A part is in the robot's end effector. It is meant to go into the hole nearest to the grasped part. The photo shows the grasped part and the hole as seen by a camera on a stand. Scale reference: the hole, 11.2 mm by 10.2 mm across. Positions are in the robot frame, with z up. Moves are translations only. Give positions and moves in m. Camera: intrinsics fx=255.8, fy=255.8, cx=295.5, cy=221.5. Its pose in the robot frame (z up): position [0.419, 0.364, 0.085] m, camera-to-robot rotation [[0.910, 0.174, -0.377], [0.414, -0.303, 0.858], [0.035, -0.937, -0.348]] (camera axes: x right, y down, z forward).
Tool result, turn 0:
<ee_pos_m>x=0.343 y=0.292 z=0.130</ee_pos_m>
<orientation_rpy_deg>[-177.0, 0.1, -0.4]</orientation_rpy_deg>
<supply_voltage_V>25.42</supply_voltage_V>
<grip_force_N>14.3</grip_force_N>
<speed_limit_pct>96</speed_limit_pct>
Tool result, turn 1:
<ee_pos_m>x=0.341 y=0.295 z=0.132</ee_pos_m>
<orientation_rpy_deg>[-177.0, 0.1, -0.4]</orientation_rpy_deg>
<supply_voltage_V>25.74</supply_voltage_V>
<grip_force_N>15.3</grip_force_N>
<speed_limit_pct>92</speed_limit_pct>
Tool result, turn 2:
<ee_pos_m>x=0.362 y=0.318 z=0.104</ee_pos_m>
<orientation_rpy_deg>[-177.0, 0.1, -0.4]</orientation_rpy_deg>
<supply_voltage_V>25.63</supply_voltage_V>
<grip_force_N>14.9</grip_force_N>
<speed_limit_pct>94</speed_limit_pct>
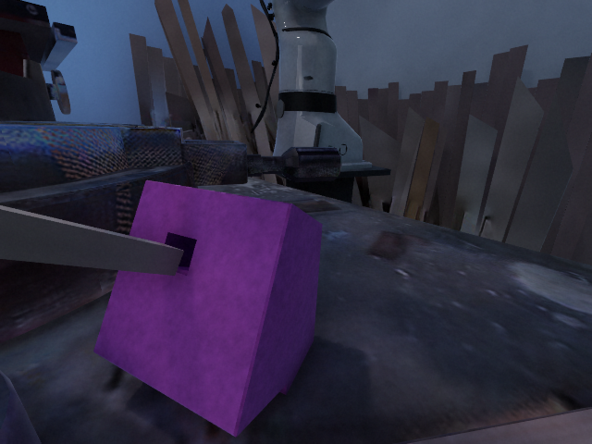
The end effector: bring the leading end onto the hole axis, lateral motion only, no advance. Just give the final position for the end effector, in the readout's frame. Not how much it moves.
x=0.362 y=0.319 z=0.106
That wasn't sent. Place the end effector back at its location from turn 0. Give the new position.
x=0.343 y=0.292 z=0.130
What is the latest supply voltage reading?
25.63 V
